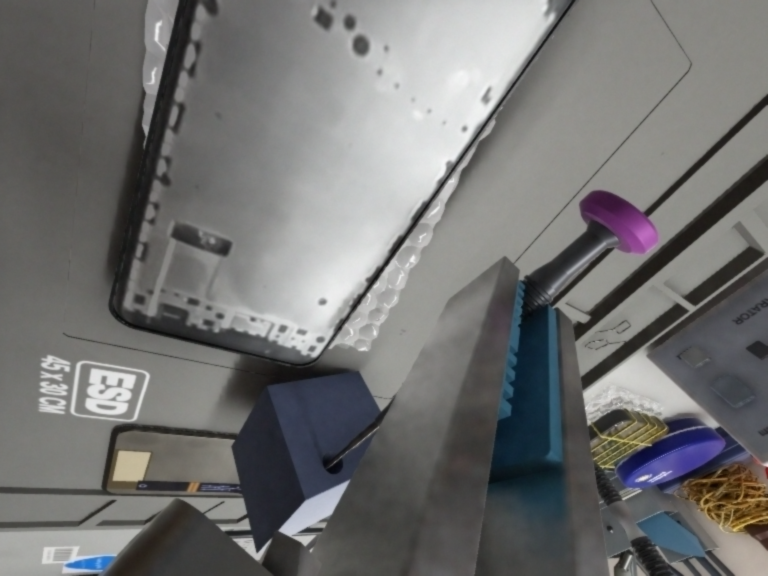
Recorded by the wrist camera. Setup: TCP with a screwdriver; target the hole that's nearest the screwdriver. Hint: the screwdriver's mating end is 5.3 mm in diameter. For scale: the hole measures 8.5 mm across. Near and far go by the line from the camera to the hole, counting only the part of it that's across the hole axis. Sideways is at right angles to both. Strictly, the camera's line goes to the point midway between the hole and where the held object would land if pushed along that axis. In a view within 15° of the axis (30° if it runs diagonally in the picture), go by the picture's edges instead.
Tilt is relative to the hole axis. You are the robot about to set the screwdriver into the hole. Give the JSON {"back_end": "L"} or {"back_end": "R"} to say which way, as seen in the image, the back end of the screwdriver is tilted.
{"back_end": "R"}
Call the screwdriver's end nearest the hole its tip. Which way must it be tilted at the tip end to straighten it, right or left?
right
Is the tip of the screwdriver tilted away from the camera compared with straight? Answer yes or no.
no
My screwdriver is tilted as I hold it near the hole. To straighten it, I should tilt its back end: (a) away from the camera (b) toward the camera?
b
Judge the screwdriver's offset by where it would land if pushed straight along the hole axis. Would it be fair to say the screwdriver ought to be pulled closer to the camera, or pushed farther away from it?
pushed
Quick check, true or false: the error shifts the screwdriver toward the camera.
True
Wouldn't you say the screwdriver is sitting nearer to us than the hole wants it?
Yes
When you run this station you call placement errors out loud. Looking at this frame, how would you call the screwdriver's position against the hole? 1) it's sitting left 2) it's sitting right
1
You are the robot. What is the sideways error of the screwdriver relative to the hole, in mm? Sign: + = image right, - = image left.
-1 mm
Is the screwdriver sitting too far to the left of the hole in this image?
Yes
